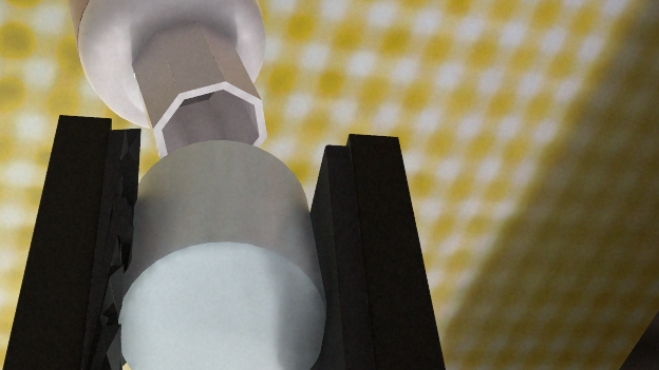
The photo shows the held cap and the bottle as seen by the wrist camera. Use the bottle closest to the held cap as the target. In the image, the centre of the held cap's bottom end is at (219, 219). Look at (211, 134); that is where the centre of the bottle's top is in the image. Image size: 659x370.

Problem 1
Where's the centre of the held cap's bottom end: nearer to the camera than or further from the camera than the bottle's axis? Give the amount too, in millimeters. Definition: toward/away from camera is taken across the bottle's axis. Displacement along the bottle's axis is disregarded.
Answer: nearer, 8 mm

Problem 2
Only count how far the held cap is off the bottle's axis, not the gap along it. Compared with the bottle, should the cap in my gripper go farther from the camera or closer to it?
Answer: It should go farther from the camera.

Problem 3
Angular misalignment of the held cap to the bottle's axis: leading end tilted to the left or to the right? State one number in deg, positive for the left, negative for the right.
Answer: -9.8

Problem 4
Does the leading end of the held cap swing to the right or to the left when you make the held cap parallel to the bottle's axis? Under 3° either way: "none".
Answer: left

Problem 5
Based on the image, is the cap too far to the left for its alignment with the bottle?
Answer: Yes

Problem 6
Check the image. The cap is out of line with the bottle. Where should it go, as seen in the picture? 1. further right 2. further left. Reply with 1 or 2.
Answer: 1

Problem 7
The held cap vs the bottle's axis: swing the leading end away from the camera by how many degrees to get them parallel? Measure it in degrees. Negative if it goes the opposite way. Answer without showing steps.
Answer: -12.1

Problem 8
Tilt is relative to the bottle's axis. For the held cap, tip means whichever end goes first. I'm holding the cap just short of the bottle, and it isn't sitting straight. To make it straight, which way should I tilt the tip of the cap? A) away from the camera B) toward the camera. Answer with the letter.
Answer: B

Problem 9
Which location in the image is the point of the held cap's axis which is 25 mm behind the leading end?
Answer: (222, 326)

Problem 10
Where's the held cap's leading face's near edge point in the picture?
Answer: (191, 142)

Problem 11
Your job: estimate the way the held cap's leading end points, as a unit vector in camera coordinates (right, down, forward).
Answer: [-0.05, -0.47, 0.88]

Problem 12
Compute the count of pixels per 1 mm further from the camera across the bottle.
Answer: 4.6

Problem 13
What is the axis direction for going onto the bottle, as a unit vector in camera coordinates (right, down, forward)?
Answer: [-0.27, -0.57, 0.77]

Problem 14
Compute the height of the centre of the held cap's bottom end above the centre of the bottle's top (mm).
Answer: 30 mm

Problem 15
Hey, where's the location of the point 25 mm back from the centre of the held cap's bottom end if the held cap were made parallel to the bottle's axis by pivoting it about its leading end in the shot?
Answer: (268, 344)

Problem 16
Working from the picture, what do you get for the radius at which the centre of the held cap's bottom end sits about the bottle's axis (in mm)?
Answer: 9 mm
